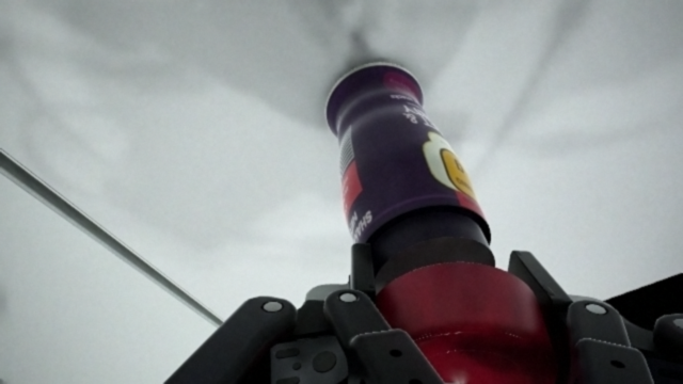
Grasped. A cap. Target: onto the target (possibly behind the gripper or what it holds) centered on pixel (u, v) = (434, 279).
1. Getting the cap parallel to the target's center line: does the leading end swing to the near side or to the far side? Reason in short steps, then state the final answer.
If it were straight, the cap would be seen about 61° from end-on
It's seen about 53° from end-on
Its back end leans 61 - 53 = 8° to the near side, so its leading end points to the far side
Answer: near side
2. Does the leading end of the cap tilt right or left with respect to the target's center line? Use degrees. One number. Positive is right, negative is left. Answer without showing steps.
8
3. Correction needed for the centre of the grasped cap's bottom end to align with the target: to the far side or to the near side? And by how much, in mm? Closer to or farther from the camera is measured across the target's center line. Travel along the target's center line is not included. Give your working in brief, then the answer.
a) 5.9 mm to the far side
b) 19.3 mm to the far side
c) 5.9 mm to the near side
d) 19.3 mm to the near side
Leading end at (450, 320), target at (434, 279)
Gap along the axis ≈ 19.7 mm
Pushed straight on, it lands at (432, 269)
Its miss has a component of 10.3 px to the near side
Scale that way ≈ 1.75 px/mm
Offset = 10.3 / 1.75 = 5.9 mm
Answer: a
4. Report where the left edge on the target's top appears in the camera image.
(375, 298)
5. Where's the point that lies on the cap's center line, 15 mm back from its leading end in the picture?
(458, 365)
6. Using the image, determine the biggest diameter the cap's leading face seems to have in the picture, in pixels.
172
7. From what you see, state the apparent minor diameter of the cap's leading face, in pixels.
107
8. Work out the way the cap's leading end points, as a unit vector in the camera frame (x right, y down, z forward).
[0.04, -0.61, 0.79]
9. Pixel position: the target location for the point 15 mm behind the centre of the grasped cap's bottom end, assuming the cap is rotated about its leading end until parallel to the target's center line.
(467, 367)
